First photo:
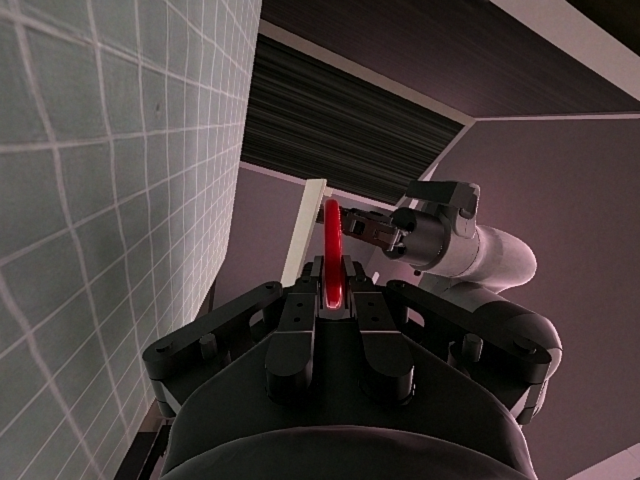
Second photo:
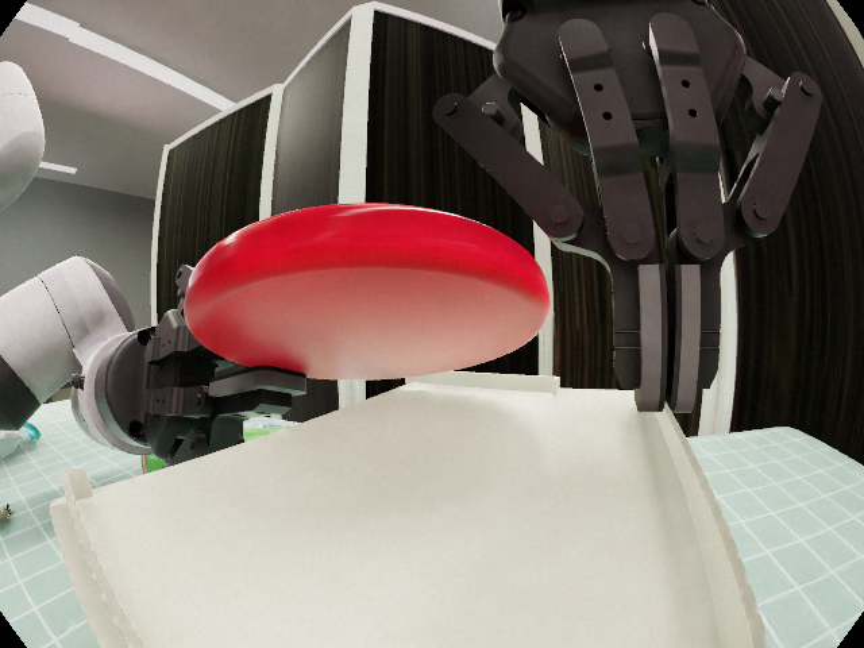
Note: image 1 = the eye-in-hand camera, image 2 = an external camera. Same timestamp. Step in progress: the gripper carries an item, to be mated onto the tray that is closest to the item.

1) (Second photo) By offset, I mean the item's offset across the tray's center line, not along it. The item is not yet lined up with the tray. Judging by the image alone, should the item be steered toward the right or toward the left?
Toward the right
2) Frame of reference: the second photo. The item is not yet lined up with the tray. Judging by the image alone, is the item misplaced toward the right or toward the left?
Toward the left
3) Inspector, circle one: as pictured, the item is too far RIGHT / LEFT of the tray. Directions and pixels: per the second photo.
Left
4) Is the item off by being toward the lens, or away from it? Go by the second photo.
Away from the lens, 24 mm.
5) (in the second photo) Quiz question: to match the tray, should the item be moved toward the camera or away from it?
Toward it
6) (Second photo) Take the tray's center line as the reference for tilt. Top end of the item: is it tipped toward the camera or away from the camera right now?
away
